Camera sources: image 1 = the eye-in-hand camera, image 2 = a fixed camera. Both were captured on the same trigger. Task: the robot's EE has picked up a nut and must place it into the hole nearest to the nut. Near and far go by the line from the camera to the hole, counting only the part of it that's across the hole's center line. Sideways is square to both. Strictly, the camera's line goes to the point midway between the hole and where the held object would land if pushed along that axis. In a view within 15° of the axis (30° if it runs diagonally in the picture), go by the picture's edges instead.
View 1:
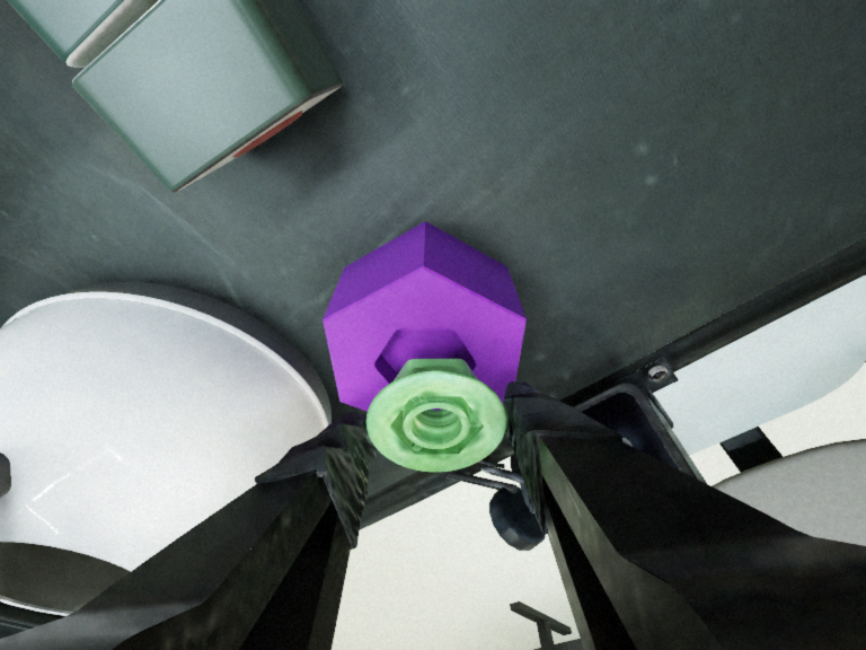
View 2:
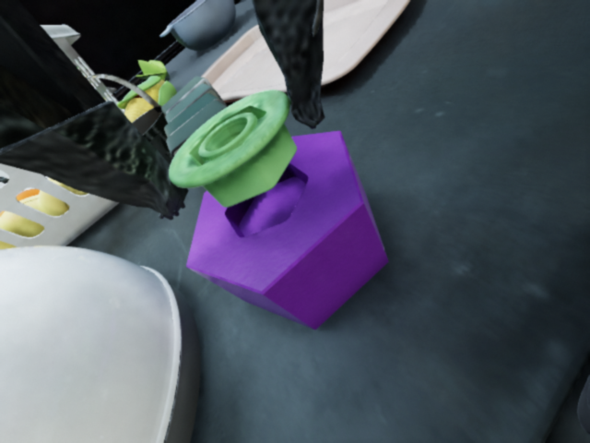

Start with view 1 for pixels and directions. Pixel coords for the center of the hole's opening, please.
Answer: (425,365)

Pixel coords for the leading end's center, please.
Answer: (435,392)

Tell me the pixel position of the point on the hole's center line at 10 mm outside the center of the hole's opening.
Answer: (424,389)

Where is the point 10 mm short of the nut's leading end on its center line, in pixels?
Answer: (436,420)

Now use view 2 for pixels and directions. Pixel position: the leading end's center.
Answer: (253,170)

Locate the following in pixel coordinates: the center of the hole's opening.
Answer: (264,196)

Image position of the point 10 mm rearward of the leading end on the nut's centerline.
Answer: (231,141)

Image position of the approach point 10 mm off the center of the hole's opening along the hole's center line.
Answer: (245,174)

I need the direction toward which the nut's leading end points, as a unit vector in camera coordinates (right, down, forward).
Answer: [0.44, 0.60, 0.66]

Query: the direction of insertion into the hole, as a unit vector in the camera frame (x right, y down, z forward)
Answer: [0.45, 0.56, 0.70]

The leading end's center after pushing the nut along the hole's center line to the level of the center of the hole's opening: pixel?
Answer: (272,194)

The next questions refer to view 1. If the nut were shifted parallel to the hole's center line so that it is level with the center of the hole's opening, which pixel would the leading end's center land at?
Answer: (435,367)

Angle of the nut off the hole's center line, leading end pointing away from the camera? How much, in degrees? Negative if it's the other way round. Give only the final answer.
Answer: 3

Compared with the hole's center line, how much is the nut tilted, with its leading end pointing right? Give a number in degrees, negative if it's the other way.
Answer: 0

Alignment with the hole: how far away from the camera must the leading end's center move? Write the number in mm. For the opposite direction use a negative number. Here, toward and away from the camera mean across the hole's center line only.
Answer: -0.8

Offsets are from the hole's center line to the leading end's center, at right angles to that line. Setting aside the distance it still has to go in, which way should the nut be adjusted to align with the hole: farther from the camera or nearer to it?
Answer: Nearer

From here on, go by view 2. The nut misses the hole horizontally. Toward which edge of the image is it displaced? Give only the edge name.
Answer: right
